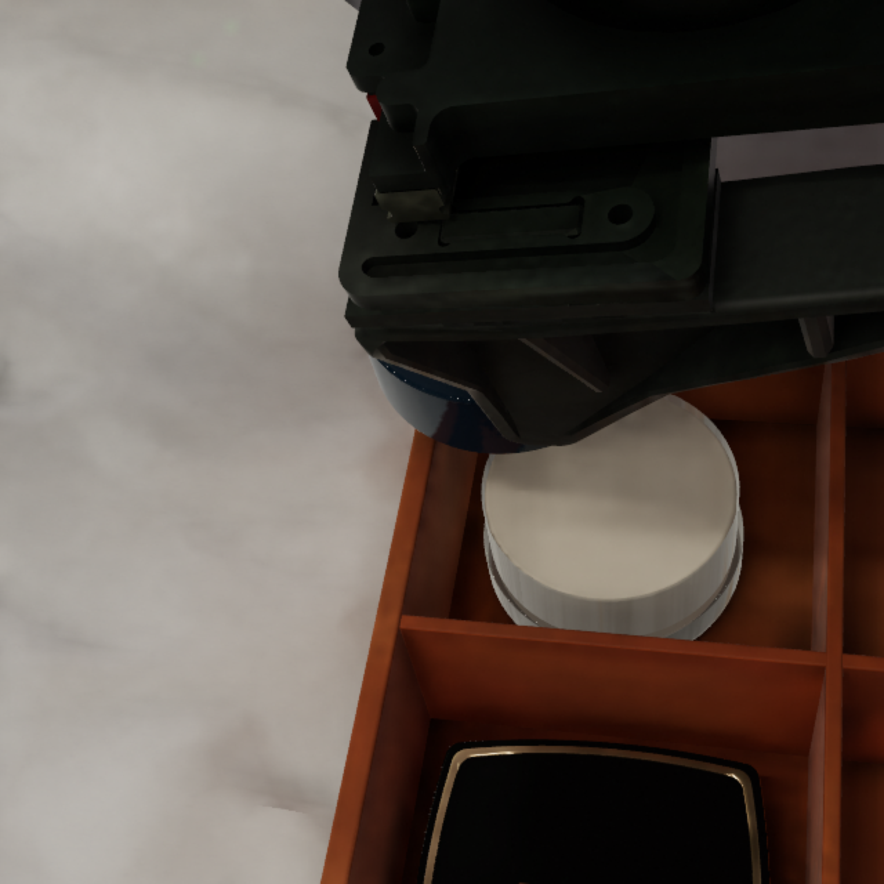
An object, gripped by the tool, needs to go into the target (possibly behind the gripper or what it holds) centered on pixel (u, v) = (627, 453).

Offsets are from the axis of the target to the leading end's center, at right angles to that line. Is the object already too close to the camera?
No
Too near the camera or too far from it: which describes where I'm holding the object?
Too far from it.
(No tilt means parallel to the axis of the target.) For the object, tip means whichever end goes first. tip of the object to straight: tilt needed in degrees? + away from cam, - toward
-4°
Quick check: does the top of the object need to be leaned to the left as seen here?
No.
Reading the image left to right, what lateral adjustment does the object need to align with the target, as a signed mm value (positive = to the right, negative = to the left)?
+21.5 mm
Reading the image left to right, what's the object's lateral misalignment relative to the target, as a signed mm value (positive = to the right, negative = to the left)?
-21.5 mm
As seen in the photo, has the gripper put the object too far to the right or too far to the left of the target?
It has put it too far to the left.
